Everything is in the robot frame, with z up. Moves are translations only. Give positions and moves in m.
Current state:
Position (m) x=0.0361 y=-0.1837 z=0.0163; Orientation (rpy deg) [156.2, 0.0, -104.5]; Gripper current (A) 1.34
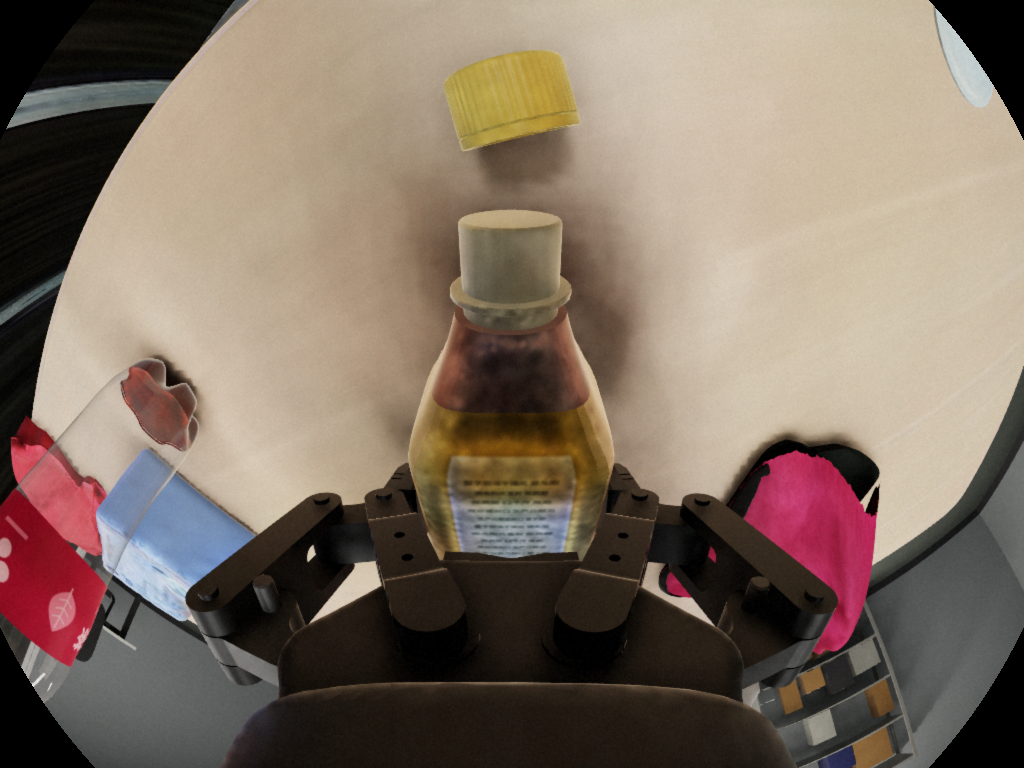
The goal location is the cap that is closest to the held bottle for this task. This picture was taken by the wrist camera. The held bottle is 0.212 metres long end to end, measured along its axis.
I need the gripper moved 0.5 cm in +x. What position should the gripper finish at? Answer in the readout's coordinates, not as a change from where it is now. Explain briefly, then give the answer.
Now at x=0.0361 y=-0.1837 z=0.0163
Move by x=0.0050 y=0.0000 z=0.0000
x: 0.0361 + 0.0050 = 0.0411
y: -0.1837 + 0.0000 = -0.1837
z: 0.0163 + 0.0000 = 0.0163
So: x=0.0411 y=-0.1837 z=0.0163
